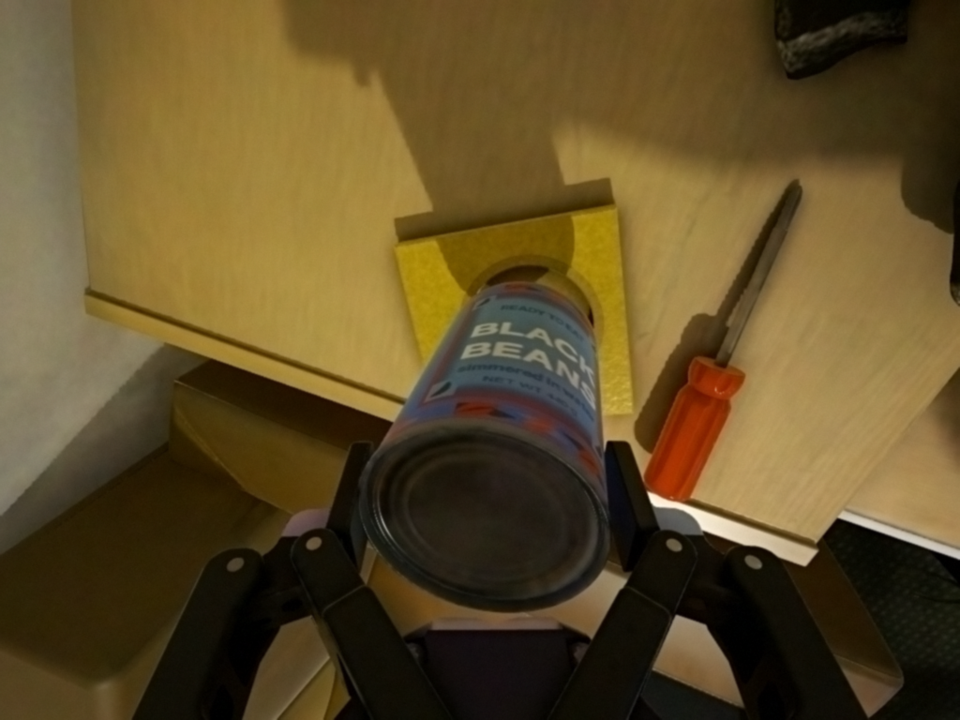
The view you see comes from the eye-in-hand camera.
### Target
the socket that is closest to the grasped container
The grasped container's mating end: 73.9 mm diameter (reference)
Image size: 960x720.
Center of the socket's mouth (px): (529, 327)
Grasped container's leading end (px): (521, 352)
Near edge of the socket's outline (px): (548, 267)
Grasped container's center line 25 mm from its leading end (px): (515, 377)
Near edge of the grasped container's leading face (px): (543, 284)
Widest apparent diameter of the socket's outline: 126 px
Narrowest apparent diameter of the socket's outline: 118 px
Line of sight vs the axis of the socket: 20 degrees
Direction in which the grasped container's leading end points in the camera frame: [0.19, -0.47, 0.86]
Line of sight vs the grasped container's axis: 28 degrees
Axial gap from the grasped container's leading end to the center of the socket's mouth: 50.3 mm
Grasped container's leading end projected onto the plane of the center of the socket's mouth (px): (531, 320)
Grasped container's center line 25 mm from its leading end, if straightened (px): (514, 372)

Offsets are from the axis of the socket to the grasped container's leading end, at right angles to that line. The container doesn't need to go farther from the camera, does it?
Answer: Yes, it does.

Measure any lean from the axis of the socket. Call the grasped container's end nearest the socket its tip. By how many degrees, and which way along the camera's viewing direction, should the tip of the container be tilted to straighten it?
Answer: 5° away from the camera

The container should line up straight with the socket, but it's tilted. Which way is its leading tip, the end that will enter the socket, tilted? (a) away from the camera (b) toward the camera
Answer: b
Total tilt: 6 degrees
